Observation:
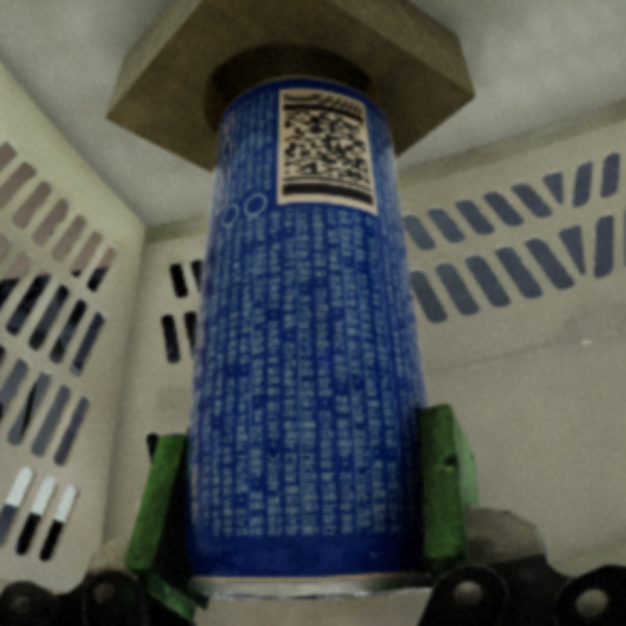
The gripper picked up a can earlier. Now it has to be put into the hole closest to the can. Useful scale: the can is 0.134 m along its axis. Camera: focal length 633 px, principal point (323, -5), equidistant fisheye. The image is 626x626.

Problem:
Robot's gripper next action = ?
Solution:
Shift the can 4 mm left and 8 mm closer to the camera. Then guide it straight in.

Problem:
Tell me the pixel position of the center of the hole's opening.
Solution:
(290, 110)

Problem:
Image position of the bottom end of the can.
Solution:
(304, 129)

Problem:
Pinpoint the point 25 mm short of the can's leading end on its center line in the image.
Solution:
(305, 193)

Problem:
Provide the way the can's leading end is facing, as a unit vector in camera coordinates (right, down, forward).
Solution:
[-0.03, -0.57, 0.82]

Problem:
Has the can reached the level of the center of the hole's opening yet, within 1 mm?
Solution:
yes

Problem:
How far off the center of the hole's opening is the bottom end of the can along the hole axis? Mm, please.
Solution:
1 mm

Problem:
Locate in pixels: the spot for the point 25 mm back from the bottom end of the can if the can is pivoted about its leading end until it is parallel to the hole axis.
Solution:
(304, 194)

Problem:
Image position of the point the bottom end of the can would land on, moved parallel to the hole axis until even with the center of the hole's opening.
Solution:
(304, 128)

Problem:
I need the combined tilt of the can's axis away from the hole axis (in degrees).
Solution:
1
